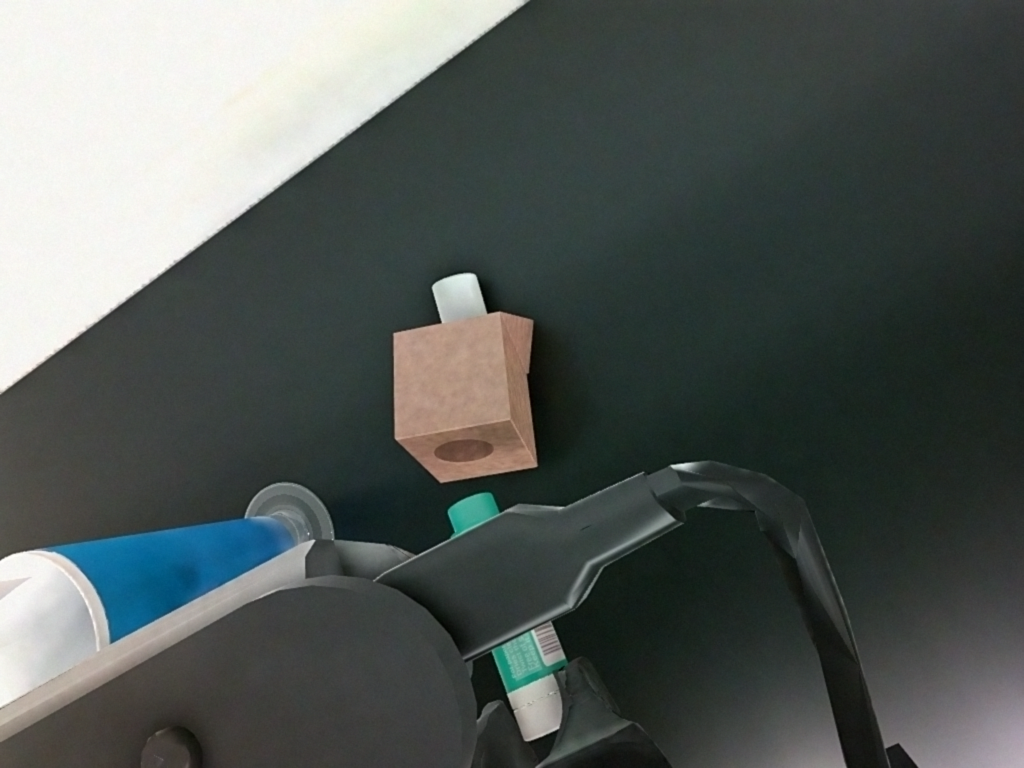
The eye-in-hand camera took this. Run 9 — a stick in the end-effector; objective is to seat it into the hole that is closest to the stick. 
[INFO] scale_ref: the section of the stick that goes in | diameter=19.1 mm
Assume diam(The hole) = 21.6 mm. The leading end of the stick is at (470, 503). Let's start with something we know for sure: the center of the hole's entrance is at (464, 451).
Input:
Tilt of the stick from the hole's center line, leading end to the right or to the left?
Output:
left
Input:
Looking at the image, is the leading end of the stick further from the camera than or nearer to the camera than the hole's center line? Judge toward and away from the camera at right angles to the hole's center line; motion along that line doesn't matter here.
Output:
nearer
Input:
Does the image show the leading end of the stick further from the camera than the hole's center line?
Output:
no
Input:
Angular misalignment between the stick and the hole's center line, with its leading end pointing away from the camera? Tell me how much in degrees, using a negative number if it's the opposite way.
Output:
-1
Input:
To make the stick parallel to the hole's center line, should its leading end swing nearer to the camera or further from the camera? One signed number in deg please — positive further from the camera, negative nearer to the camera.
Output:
+1
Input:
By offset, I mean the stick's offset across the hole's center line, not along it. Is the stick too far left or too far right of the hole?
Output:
right
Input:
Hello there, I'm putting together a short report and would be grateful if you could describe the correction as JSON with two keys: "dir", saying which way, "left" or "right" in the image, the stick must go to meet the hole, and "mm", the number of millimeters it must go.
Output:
{"dir": "left", "mm": 0.8}
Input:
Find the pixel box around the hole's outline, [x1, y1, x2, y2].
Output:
[434, 439, 494, 462]
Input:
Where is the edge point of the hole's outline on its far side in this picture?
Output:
(464, 461)
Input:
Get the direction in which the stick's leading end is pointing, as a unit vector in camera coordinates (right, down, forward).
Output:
[-0.38, -0.83, 0.40]
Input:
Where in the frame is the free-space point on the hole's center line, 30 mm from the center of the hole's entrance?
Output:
(469, 534)
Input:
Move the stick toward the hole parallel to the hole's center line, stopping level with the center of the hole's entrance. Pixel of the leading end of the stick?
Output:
(465, 434)
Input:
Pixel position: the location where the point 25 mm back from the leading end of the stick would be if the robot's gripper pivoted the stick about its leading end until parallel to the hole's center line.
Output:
(475, 583)
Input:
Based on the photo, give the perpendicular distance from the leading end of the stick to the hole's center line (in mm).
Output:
15.2
